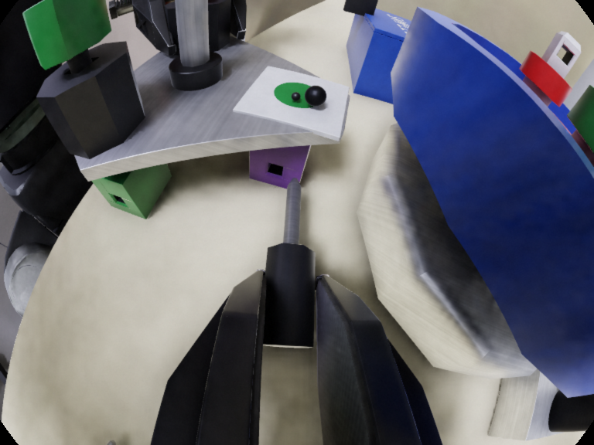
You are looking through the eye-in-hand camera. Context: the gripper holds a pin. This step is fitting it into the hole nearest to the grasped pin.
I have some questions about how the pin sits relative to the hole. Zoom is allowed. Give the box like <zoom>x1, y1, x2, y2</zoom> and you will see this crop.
<zoom>210, 90, 360, 240</zoom>
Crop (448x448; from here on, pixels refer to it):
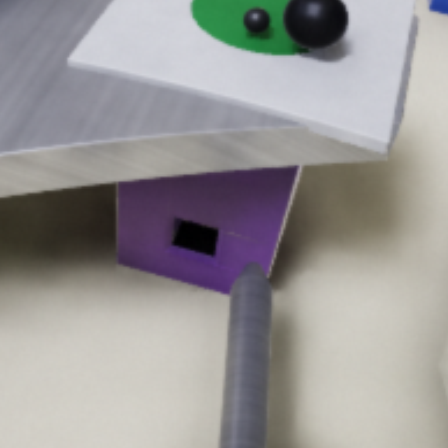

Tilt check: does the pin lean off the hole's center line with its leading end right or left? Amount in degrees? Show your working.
Leading end at (253, 265)
20 mm back along its center line: (245, 407)
If it were straight, that would be at (207, 403)
The difference has a component of 35.7 px right
At about 9.32 px/mm, that's 35.7 / 9.32 = 3.8 mm
Its rear end leans asin(3.8 / 20) = 11° that way, so its leading end points left
Final answer: 11° left

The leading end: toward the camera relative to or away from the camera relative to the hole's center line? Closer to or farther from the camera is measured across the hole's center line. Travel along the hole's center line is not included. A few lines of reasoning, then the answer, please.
Leading end at (253, 265), hole at (193, 240)
Gap along the axis ≈ 6.5 mm
Pushed straight in, it lands at (266, 228)
Its miss has a component of 35.6 px toward the camera
Scale that way ≈ 4.91 px/mm
Offset = 35.6 / 4.91 = 7.3 mm
Final answer: Toward

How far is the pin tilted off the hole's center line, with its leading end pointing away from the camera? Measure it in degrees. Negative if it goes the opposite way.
4

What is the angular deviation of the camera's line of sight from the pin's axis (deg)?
49

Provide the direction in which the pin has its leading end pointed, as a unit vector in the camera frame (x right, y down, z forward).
[0.04, -0.86, 0.51]

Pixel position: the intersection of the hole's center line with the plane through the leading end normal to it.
(178, 275)
